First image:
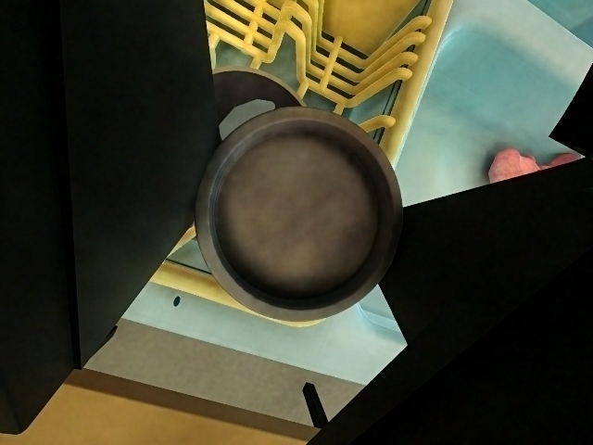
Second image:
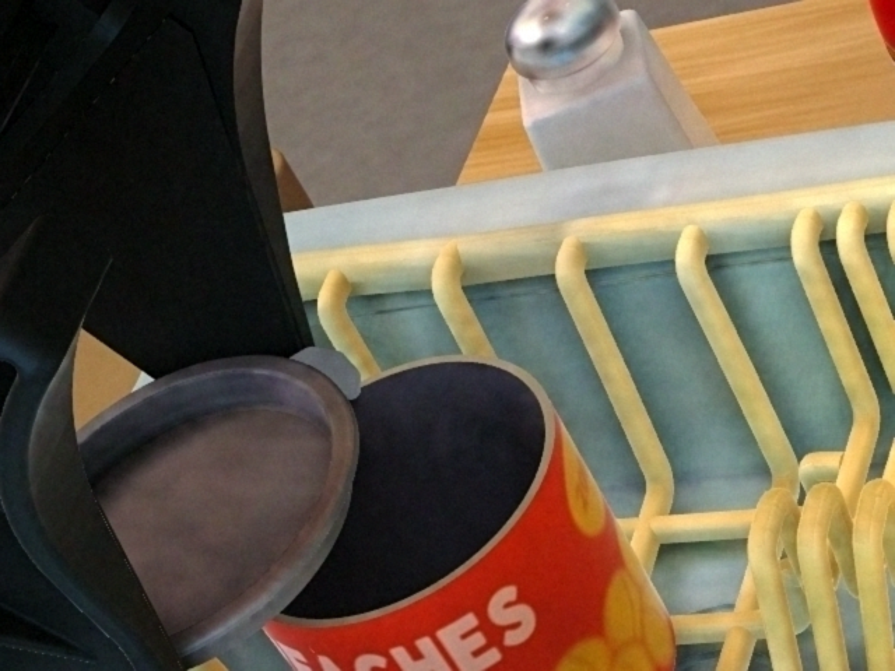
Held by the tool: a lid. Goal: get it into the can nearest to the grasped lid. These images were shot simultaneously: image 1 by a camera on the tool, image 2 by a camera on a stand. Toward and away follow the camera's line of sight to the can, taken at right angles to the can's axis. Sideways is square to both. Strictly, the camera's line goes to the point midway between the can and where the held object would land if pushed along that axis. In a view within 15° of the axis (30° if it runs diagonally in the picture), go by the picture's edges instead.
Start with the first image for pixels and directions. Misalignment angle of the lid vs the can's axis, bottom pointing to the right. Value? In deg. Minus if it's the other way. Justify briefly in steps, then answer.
Bottom at [302, 215]
10 mm back along its center line: [310, 216]
If it were straight, that would be at [309, 216]
The difference has a component of 1.0 px to the right
At about 3.22 px/mm, that's 1.0 / 3.22 = 0.3 mm
Its tail end leans asin(0.3 / 10) = 2° that way, so its bottom points to the left
Answer: -2
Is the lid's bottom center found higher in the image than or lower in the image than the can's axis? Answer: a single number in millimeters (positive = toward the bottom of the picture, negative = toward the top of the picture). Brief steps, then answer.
Bottom at [302, 215], can at [244, 148]
Gap along the axis ≈ 19.4 mm
Pushed straight in, it lands at [291, 214]
Its miss has a component of 65.1 px toward the bottom of the picture
Scale that way ≈ 2.49 px/mm
Offset = 65.1 / 2.49 = 26.1 mm
Answer: +26.1
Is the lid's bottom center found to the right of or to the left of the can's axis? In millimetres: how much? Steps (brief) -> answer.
Bottom at [302, 215], can at [244, 148]
Gap along the axis ≈ 19.4 mm
Pushed straight in, it lands at [291, 214]
Its miss has a component of 47.0 px to the right
Scale that way ≈ 2.48 px/mm
Offset = 47.0 / 2.48 = 19.0 mm
Answer: 19.0 mm right
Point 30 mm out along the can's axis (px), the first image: [244, 123]
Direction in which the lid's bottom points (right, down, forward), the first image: [-0.23, -0.05, 0.97]
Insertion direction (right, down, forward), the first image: [-0.20, -0.05, 0.98]
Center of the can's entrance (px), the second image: [387, 486]
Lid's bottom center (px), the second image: [191, 539]
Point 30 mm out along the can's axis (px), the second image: [307, 362]
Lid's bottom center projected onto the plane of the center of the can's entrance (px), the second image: [247, 616]
